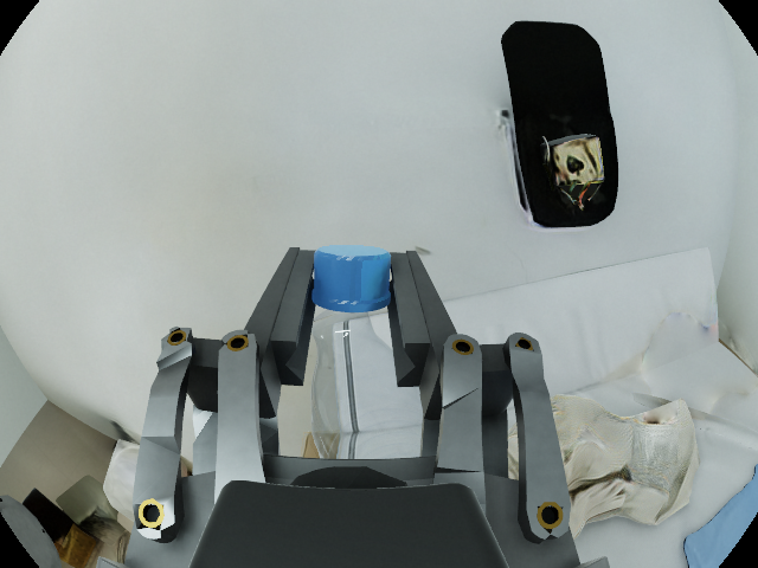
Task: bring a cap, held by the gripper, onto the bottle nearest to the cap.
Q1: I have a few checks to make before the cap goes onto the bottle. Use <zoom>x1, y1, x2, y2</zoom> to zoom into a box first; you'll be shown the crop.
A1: <zoom>270, 210, 440, 380</zoom>
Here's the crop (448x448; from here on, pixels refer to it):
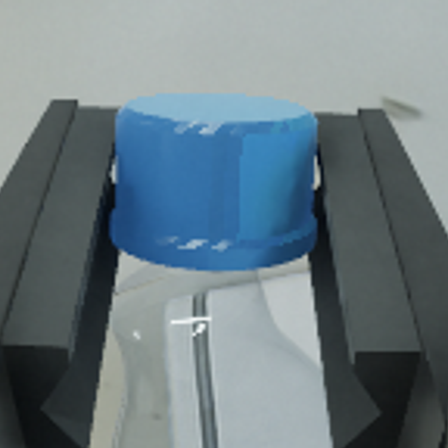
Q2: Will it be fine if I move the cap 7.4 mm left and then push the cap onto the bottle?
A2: No. Tilt the cap's top 17° left and 8° toward the camera, pivoting on its leading end. Then make that move, and guide it straight on.
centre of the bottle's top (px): [181, 290]
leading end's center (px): [213, 235]
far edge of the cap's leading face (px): [198, 206]
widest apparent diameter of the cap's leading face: 205 px
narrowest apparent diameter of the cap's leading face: 65 px
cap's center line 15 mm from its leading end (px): [216, 143]
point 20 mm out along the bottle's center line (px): [148, 183]
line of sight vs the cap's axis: 72°
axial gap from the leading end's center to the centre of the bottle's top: 8.1 mm
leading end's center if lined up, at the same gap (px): [168, 249]
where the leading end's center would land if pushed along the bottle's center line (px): [225, 277]
